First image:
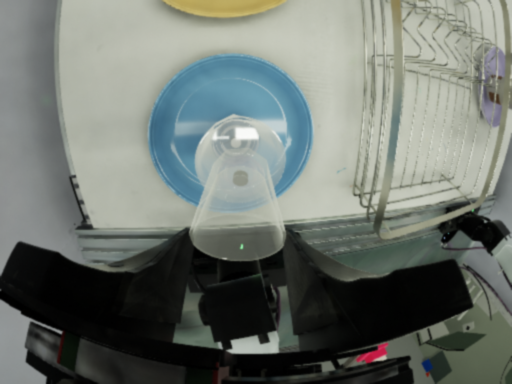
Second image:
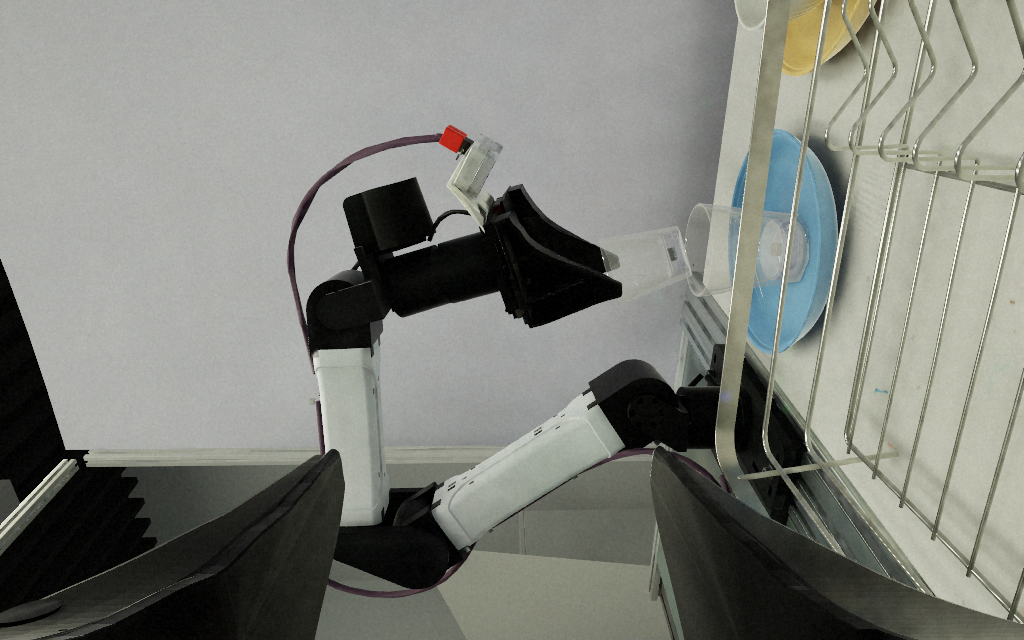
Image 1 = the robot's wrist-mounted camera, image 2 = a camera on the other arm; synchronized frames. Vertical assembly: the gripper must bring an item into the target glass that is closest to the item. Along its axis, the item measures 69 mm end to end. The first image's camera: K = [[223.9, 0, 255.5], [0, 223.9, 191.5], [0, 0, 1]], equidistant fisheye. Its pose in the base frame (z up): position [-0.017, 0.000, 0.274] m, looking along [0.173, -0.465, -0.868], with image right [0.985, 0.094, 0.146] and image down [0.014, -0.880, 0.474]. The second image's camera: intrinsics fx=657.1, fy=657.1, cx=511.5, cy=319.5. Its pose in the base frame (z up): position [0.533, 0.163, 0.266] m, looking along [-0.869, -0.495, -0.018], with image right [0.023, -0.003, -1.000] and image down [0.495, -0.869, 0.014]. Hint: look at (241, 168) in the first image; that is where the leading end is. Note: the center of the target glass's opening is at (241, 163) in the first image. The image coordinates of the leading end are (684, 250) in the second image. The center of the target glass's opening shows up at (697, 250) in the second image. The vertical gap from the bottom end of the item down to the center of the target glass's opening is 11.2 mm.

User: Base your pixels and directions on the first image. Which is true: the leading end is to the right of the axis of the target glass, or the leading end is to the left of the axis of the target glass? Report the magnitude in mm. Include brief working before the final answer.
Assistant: Leading end at (241, 168), target glass at (241, 163)
Gap along the axis ≈ 11.2 mm
Pushed straight in, it lands at (240, 163)
Its miss has a component of 1.2 px to the left
Scale that way ≈ 1.13 px/mm
Offset = 1.2 / 1.13 = 1.1 mm
=> Left, 1.1 mm

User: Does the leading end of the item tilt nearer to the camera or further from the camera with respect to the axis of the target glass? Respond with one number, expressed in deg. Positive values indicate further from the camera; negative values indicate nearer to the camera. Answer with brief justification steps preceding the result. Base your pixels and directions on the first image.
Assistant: Leading end at (241, 168)
50 mm back along its center line: (238, 217)
If it were straight, that would be at (247, 198)
The difference has a component of 19.4 px further from the camera
At about 1.26 px/mm, that's 19.4 / 1.26 = 15.4 mm
Its tail end leans asin(15.4 / 50) = 18° that way, so its leading end points nearer to the camera
=> -18

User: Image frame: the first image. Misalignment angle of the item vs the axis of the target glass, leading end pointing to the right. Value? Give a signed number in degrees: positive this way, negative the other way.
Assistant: +11
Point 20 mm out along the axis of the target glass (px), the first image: (243, 172)
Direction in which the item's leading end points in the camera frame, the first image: [-0.01, -0.75, 0.67]
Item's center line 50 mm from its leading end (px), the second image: (629, 266)
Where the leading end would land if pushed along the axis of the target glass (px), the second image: (697, 250)

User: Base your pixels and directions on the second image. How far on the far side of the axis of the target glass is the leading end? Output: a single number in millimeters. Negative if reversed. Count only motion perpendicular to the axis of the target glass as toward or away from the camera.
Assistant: +1.1
